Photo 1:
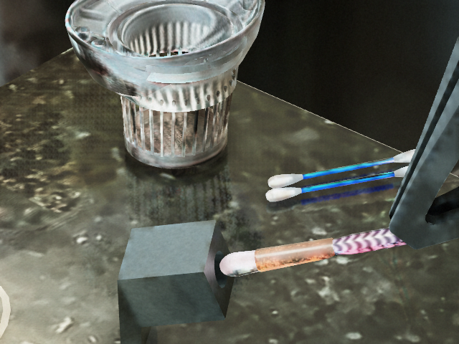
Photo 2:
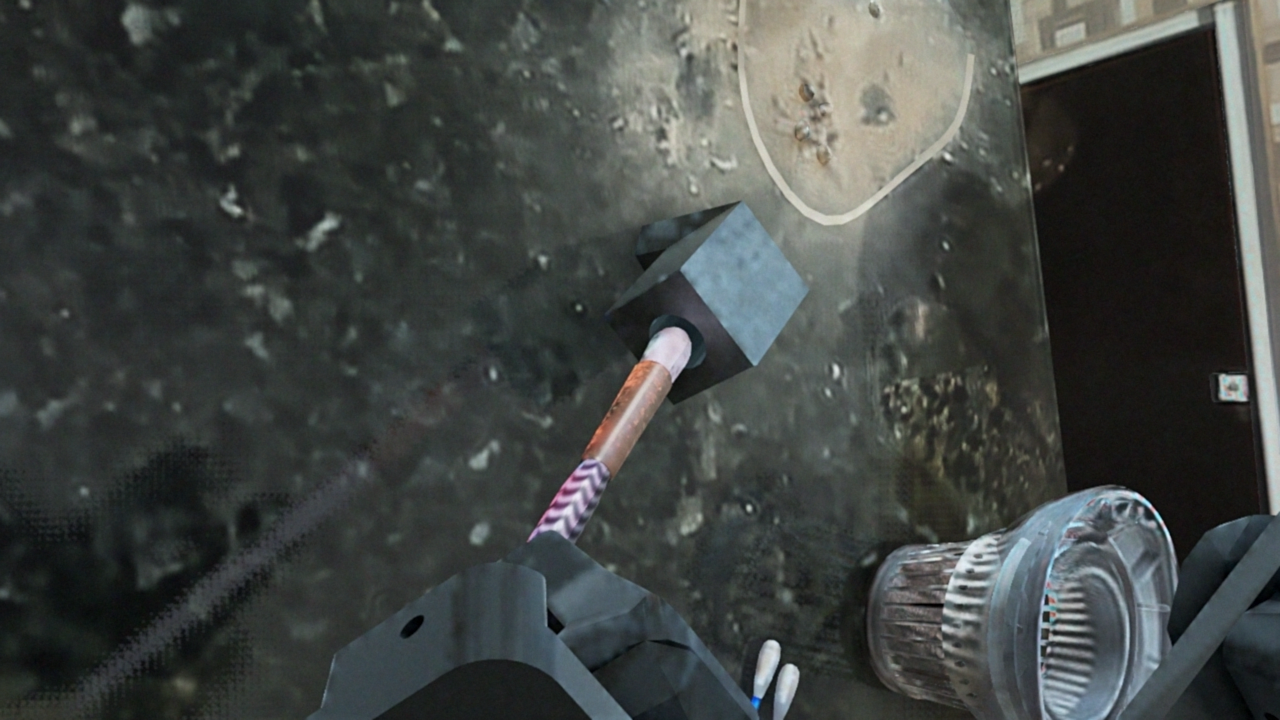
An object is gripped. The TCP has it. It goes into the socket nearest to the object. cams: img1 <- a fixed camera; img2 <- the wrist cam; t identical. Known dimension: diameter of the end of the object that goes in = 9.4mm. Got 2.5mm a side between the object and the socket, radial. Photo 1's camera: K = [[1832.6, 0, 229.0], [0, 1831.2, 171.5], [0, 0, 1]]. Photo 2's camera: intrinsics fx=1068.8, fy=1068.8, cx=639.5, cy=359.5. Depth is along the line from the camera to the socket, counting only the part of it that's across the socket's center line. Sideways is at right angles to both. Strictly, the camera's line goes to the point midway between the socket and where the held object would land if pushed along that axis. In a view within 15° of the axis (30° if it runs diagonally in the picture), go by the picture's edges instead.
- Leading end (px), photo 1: (220, 267)
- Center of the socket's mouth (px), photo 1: (220, 269)
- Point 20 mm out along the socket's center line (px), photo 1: (269, 264)
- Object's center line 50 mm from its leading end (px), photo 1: (343, 245)
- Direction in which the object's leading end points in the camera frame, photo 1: [-0.95, 0.18, 0.26]
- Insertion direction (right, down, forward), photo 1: [-0.94, 0.11, 0.33]
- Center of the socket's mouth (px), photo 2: (677, 341)
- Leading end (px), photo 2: (679, 334)
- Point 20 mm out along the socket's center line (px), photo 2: (638, 389)
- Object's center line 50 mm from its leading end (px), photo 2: (588, 482)
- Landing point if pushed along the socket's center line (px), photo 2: (681, 332)
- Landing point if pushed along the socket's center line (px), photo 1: (218, 267)
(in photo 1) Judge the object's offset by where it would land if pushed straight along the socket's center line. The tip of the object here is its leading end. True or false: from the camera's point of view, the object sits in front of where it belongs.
True
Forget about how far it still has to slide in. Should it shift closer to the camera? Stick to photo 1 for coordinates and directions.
No
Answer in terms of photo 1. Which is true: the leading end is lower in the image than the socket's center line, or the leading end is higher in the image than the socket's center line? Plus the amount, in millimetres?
Higher, 0.8 mm
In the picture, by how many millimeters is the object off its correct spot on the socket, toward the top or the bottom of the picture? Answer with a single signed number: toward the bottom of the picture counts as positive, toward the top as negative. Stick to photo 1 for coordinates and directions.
-0.8 mm
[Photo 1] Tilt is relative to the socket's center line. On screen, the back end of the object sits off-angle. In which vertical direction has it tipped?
Up
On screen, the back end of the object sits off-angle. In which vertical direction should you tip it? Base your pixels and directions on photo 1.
Down
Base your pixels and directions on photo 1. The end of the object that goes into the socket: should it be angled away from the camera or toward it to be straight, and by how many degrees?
Away from the camera, 4°
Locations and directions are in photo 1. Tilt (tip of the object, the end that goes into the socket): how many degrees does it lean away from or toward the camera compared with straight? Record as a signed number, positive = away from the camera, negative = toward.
-4°
